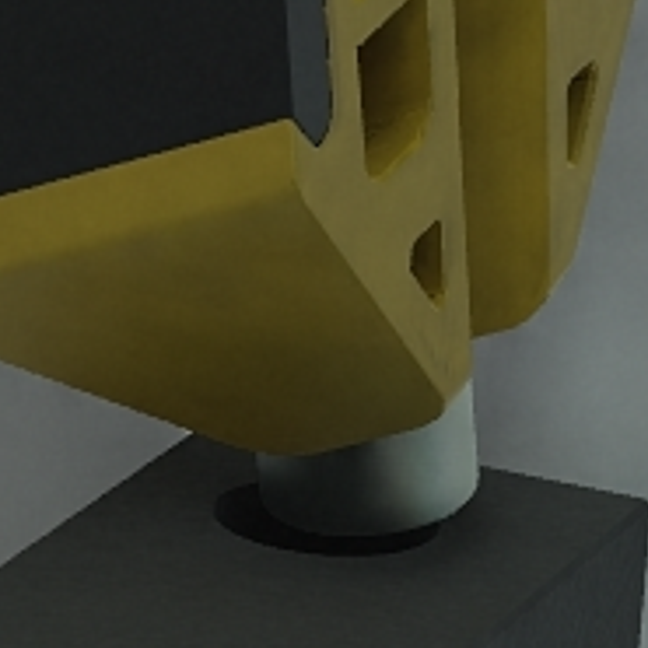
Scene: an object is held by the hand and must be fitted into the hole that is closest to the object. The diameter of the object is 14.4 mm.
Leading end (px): (370,495)
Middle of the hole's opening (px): (325,517)
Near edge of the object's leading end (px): (368,540)
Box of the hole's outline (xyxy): [212, 479, 439, 556]
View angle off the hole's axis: 71°
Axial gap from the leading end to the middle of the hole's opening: 2 mm
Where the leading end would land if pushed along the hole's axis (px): (367,523)

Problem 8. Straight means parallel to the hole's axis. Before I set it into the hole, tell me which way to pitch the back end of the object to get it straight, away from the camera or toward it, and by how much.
Away from the camera by 5°

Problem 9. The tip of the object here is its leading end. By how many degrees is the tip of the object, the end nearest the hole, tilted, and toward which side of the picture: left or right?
9° to the right
